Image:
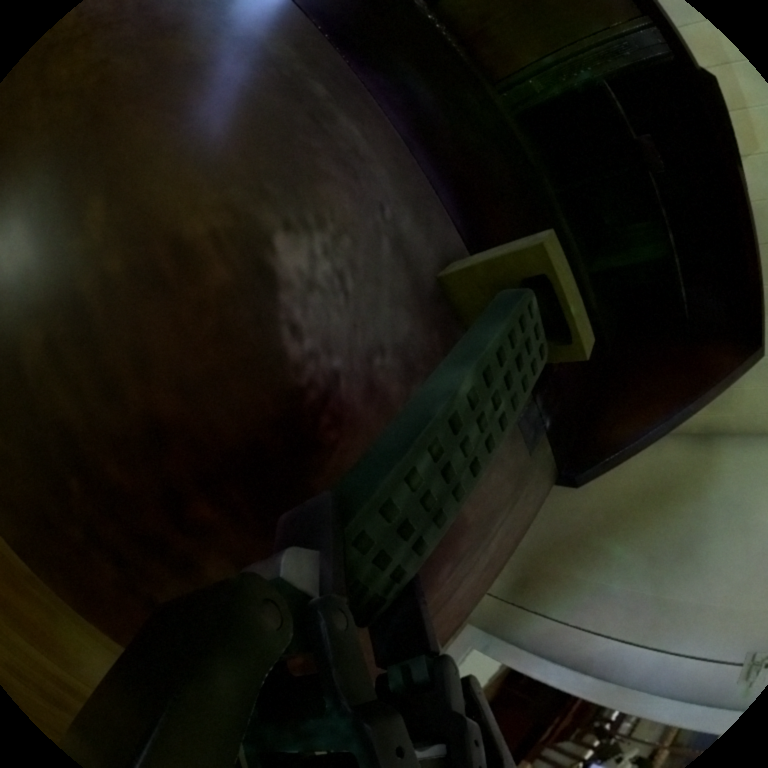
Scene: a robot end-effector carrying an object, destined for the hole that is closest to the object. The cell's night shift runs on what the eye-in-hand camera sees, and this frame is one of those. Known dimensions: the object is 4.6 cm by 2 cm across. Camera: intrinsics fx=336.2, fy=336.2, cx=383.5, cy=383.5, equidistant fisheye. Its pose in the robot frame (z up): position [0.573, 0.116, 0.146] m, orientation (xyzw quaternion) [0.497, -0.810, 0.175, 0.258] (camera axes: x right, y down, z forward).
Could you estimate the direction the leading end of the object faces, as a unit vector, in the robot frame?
[0.24, -0.97, 0.01]
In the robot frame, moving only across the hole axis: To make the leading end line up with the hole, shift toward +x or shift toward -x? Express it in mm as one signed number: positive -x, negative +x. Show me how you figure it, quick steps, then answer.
Move to the right ≈ 6.8 mm, along [-0.71, -0.18, 0.68]
Move away from the viewer ≈ -1.7 mm, along [-0.66, -0.17, -0.73]
x: 6.8 × -0.71 + -1.7 × -0.66 = -3.7 mm
Answer: 3.7
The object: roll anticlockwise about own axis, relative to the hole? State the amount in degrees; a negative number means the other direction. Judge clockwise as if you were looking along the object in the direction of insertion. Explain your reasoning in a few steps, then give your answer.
Across its leading end, its midline runs from (514, 321) to (542, 321)
Matched to the hole, that would run from (514, 323) to (541, 318)
So it's rolled about 9° clockwise
Answer: -9
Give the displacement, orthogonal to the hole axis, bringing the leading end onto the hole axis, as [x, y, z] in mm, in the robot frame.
[-3.7, -0.9, 5.9]
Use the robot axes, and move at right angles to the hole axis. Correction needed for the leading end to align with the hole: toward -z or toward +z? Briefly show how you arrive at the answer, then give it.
Move to the right ≈ 6.8 mm, along [-0.71, -0.18, 0.68]
Move away from the viewer ≈ -1.7 mm, along [-0.66, -0.17, -0.73]
z: 6.8 × 0.68 + -1.7 × -0.73 = 5.9 mm
Answer: +z
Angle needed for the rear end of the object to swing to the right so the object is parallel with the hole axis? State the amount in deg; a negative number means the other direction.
0
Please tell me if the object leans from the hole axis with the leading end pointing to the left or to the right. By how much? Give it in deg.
0 deg
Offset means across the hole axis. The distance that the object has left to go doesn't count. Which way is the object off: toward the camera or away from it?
Away from the camera, 1.7 mm.
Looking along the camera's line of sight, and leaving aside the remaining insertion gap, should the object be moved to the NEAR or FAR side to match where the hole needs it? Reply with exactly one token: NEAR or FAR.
NEAR
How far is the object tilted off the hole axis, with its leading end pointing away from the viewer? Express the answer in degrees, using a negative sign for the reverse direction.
0
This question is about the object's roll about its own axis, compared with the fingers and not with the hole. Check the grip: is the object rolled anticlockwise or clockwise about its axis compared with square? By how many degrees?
clockwise, 7 deg
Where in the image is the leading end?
(528, 321)
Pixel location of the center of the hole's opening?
(546, 312)
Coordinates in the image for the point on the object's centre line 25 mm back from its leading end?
(511, 347)
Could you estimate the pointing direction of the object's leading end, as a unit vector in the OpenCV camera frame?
[0.61, -0.65, 0.46]
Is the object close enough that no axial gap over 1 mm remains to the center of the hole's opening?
no
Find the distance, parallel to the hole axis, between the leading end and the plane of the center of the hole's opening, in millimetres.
13.5 mm
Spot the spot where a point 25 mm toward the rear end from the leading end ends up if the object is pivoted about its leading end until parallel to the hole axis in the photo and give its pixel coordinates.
(511, 347)
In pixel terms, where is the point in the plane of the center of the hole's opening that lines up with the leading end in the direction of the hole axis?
(535, 308)
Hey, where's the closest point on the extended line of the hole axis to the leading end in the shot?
(539, 325)
